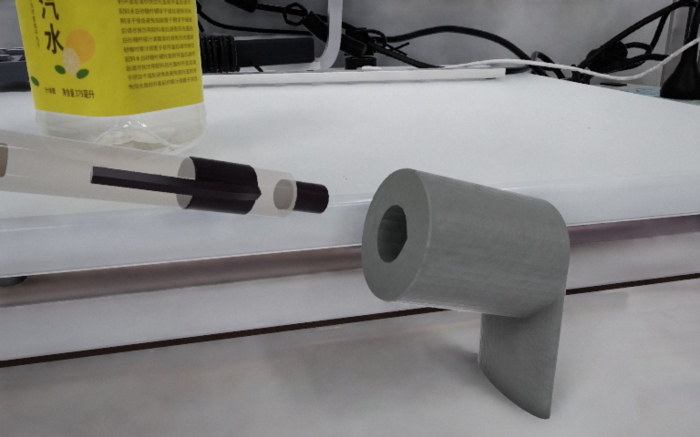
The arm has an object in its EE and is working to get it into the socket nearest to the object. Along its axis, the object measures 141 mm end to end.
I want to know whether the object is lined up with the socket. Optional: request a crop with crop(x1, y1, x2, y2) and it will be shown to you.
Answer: crop(140, 50, 460, 370)
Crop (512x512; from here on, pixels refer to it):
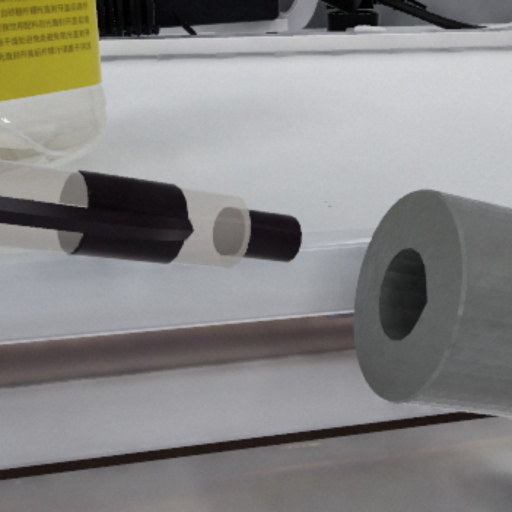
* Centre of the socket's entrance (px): [402, 294]
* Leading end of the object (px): [289, 239]
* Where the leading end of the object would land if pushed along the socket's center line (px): [402, 260]
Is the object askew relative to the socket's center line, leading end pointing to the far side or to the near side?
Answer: Far side
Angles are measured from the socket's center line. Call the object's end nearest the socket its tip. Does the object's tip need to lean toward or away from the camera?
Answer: It needs to lean toward the camera.
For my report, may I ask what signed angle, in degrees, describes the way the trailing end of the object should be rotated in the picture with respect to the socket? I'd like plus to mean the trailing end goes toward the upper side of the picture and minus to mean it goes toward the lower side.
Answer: +3°
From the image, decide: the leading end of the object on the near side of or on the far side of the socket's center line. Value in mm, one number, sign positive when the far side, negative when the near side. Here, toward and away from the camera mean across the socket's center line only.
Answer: 2
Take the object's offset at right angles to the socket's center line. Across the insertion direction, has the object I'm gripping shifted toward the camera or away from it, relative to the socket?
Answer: It has shifted away from the camera.
